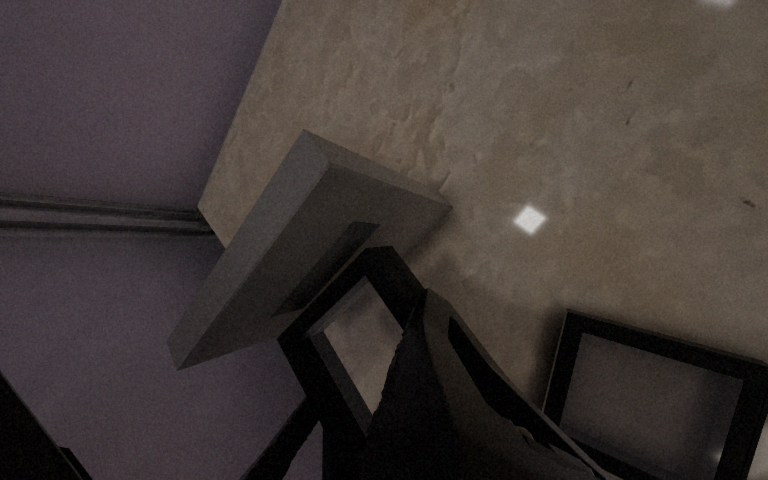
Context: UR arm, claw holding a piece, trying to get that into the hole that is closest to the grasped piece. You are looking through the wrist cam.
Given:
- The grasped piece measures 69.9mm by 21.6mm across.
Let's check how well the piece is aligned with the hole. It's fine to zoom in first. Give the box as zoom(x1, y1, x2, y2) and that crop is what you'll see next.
zoom(220, 200, 450, 430)
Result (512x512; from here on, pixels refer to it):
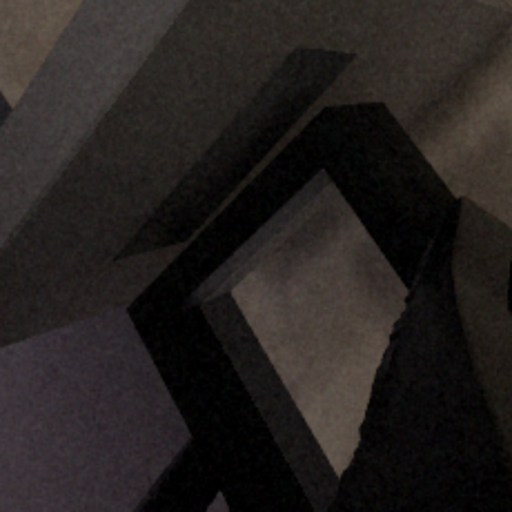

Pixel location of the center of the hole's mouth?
(231, 160)

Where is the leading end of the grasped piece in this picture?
(249, 207)

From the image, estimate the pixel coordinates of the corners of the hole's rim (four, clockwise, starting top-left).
(295, 46), (358, 53), (186, 241), (111, 261)

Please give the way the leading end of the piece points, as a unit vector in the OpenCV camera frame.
[-0.57, -0.76, 0.31]

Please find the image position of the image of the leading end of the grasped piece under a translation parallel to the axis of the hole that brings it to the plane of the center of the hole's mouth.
(220, 161)

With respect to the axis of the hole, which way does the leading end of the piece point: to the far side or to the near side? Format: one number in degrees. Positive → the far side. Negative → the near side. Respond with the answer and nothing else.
-3

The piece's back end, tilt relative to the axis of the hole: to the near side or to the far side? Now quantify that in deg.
far side, 3°

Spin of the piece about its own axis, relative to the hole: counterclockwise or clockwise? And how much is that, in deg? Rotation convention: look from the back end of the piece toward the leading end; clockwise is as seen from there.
0°

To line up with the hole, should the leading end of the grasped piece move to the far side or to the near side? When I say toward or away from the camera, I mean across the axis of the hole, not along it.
far side

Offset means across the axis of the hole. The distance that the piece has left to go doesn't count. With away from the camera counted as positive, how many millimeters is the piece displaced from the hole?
-3 mm

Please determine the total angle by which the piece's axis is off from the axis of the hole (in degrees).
3°
